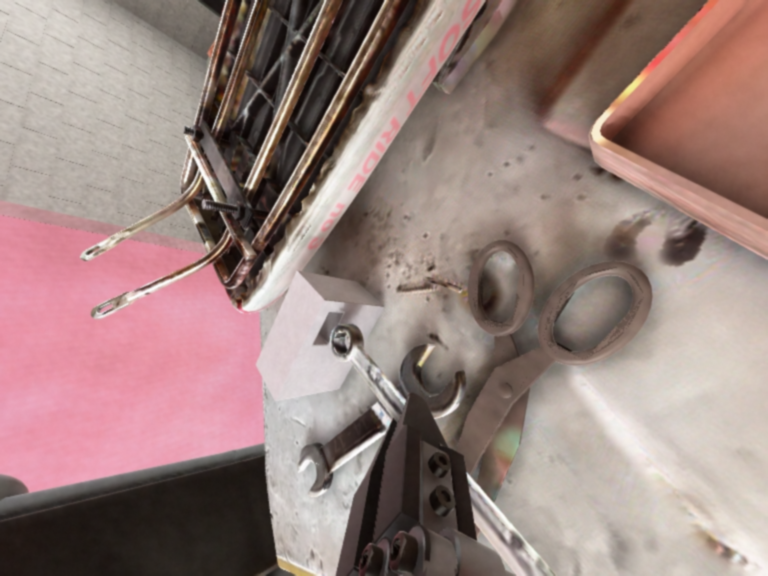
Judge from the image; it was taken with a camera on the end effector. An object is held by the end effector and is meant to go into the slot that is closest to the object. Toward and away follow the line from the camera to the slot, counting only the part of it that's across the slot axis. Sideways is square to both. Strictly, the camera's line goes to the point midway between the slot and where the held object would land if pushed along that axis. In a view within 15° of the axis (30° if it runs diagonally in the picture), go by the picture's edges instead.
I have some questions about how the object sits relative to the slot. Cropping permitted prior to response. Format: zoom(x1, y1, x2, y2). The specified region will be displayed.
zoom(270, 250, 450, 430)
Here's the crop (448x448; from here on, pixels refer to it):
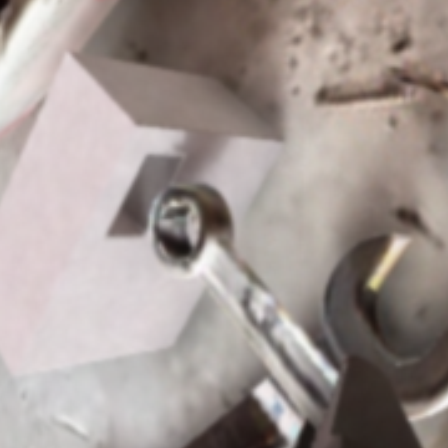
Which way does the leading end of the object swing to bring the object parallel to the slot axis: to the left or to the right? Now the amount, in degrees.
Left, 1°
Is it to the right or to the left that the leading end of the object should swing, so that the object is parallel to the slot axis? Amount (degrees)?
Left, 1°
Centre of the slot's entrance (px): (145, 196)
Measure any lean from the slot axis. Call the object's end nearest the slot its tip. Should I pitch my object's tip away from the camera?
Yes.
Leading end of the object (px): (167, 200)
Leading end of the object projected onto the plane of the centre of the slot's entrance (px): (157, 189)
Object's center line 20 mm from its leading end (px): (221, 266)
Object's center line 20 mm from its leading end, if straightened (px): (222, 263)
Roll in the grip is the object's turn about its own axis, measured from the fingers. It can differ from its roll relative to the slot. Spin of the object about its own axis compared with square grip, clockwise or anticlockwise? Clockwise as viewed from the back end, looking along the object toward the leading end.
Anticlockwise
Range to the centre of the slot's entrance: 15.5 cm
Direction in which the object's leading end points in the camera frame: [-0.61, -0.54, 0.58]
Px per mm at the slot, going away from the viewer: 3.0
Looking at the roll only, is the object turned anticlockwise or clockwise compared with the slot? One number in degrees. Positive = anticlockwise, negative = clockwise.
6
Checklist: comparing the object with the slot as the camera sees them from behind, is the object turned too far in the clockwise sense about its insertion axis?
No
